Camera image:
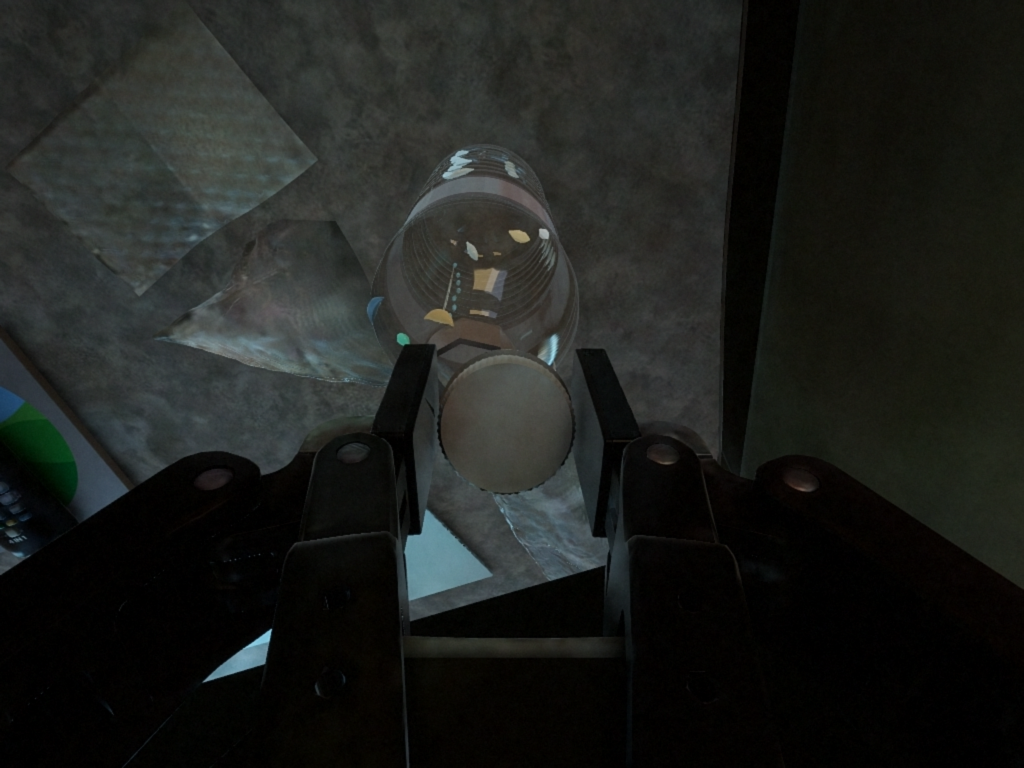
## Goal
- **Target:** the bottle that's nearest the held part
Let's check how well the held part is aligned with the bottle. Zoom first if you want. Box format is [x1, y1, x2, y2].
[370, 250, 700, 580]
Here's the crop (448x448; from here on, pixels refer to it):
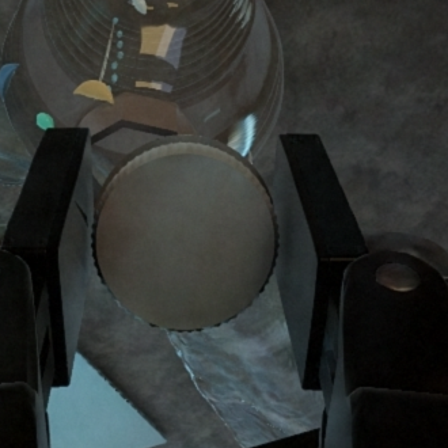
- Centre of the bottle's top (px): (134, 182)
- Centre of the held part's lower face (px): (184, 225)
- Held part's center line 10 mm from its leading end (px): (185, 236)
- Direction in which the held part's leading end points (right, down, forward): [-0.02, -0.11, 0.99]
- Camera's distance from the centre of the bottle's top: 13.4 cm
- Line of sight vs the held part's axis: 10°
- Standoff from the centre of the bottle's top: 8 mm
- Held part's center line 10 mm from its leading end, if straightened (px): (185, 259)
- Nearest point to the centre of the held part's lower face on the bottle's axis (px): (132, 206)
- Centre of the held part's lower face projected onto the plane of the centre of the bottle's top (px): (184, 200)

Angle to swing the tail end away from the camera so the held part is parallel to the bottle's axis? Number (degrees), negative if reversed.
23

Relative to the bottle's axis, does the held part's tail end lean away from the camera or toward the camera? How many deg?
23° toward

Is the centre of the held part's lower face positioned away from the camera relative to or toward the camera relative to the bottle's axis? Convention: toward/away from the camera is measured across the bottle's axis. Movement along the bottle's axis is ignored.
Away

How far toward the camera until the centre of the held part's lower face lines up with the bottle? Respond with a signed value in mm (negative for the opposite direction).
3
